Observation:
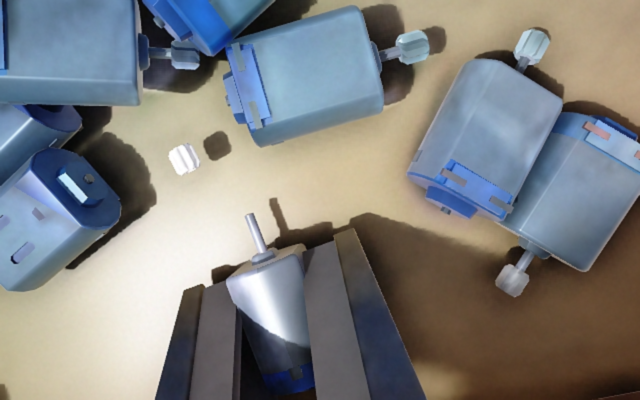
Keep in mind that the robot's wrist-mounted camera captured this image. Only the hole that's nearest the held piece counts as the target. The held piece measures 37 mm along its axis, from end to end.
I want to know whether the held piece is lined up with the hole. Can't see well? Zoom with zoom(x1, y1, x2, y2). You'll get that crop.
zoom(70, 80, 380, 390)
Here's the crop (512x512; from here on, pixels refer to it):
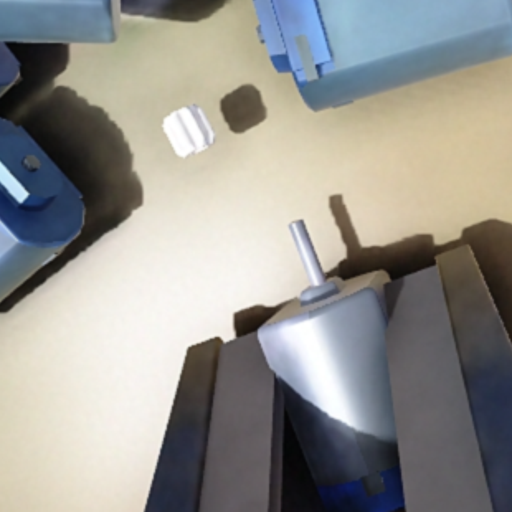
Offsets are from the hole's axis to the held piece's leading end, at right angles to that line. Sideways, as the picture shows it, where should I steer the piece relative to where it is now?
Further left
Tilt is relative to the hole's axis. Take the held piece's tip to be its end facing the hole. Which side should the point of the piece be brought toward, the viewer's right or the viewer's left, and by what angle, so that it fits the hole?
The viewer's left, 6°
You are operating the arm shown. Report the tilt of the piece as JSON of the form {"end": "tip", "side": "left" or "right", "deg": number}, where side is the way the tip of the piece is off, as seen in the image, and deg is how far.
{"end": "tip", "side": "right", "deg": 6}
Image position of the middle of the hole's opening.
[199, 150]
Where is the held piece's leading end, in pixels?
[294, 220]
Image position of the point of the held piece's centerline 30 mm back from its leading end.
[383, 450]
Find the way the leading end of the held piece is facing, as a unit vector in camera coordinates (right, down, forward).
[-0.36, -0.93, -0.03]
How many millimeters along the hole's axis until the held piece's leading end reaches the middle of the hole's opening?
13 mm
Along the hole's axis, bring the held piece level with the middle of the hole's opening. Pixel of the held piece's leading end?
[246, 127]
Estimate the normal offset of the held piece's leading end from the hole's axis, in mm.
6 mm
